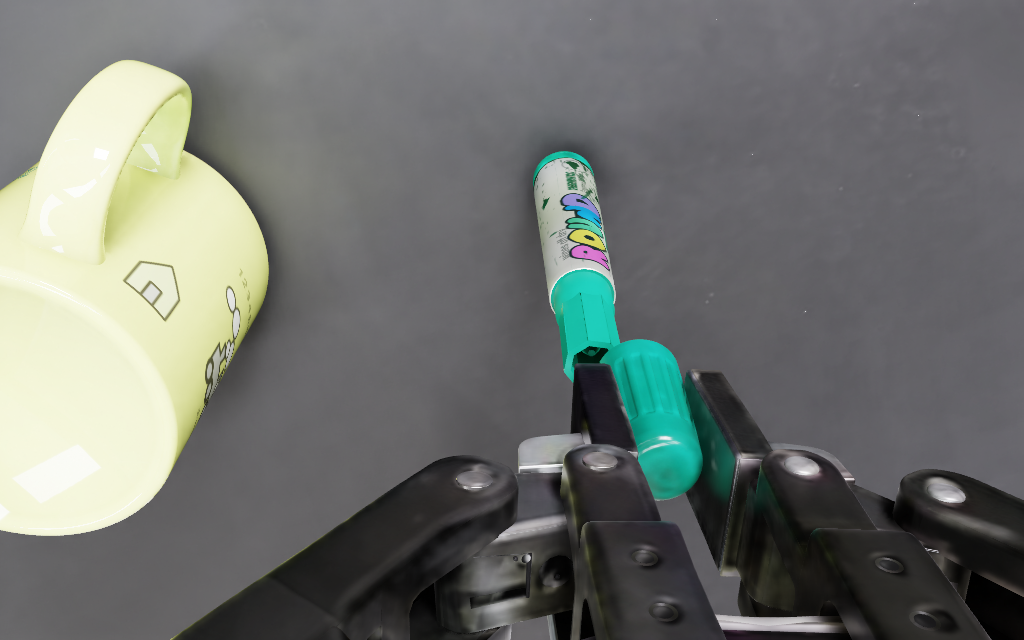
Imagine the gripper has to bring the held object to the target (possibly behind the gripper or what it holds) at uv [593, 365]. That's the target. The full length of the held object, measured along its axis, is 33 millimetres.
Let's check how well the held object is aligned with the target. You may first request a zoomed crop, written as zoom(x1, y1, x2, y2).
zoom(460, 260, 740, 540)
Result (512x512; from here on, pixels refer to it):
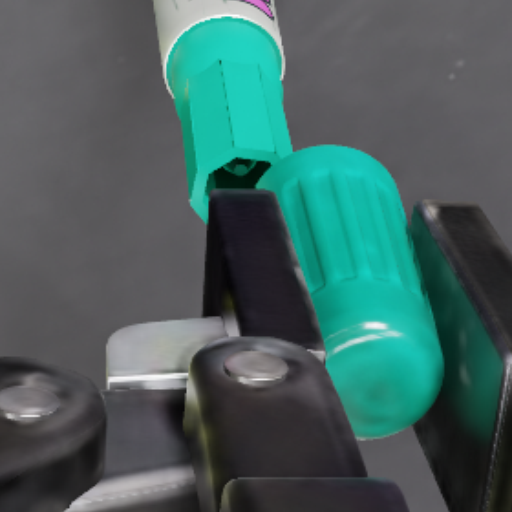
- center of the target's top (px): (244, 193)
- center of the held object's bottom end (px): (322, 211)
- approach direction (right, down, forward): [-0.01, -0.49, 0.87]
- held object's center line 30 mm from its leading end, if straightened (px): (363, 382)
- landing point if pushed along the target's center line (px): (313, 176)
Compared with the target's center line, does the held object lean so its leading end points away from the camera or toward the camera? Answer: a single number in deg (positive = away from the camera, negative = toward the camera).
3
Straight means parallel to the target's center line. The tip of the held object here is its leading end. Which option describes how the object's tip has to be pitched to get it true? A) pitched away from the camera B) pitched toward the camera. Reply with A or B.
B
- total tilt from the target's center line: 3°
